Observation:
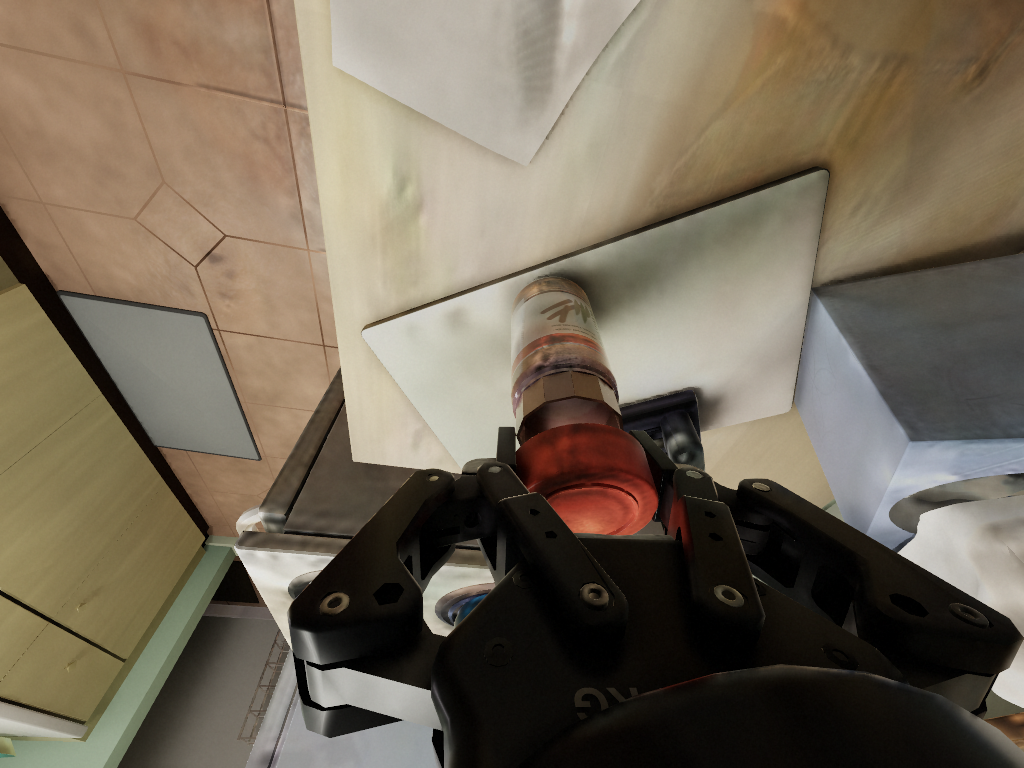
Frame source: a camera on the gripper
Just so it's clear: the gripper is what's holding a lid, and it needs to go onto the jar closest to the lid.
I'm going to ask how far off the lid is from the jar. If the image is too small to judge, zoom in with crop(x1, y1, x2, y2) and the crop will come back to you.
crop(470, 340, 700, 570)
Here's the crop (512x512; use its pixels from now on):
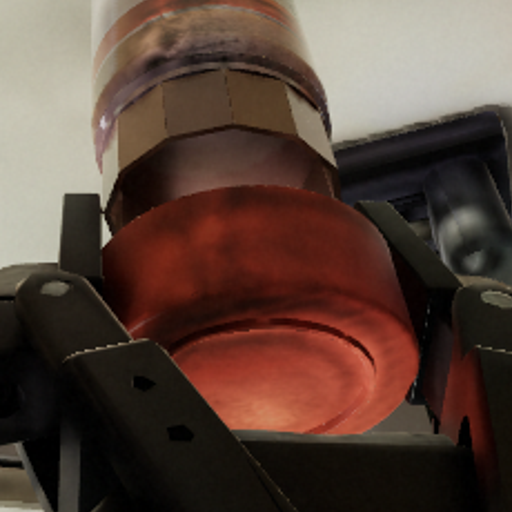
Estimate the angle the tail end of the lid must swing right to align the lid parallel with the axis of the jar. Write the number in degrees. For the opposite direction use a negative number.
-1
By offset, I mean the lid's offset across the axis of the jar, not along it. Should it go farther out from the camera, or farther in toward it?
Farther out from the camera, 2.4 mm.
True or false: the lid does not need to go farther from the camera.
False
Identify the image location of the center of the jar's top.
[222, 212]
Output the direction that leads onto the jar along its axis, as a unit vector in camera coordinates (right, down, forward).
[0.00, -0.64, 0.77]
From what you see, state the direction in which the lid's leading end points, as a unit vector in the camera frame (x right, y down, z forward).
[-0.01, -0.64, 0.77]
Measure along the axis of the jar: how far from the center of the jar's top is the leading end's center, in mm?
20.8 mm
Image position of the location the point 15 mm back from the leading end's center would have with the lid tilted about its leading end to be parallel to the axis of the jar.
[248, 362]
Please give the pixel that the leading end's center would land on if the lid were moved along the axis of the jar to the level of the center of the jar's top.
[223, 204]
